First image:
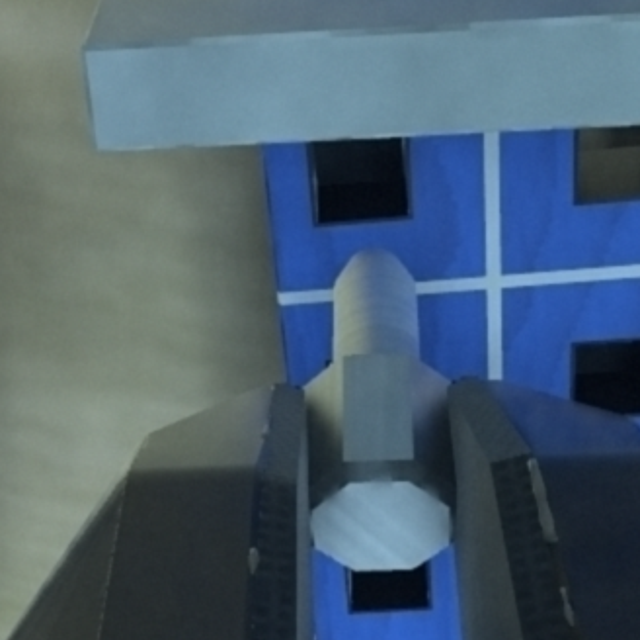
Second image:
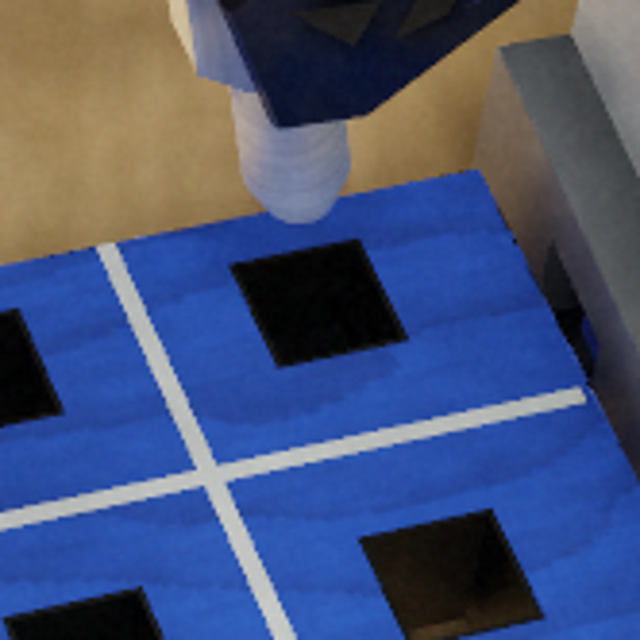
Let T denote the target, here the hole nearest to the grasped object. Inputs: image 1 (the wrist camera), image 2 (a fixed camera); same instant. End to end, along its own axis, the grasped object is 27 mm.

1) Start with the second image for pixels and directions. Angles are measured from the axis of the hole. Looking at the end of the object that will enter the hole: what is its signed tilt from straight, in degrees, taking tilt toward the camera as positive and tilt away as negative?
-4°
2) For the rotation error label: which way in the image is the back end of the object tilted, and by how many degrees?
Left, 11°
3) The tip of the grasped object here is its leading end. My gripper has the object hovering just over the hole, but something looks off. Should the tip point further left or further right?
Further left.
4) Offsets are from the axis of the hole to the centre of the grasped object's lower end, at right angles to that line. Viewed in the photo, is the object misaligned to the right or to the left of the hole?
Left
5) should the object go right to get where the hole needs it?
yes
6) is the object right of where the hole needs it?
no
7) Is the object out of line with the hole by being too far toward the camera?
Yes
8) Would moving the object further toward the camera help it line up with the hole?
No
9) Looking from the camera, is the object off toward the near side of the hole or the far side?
Near side
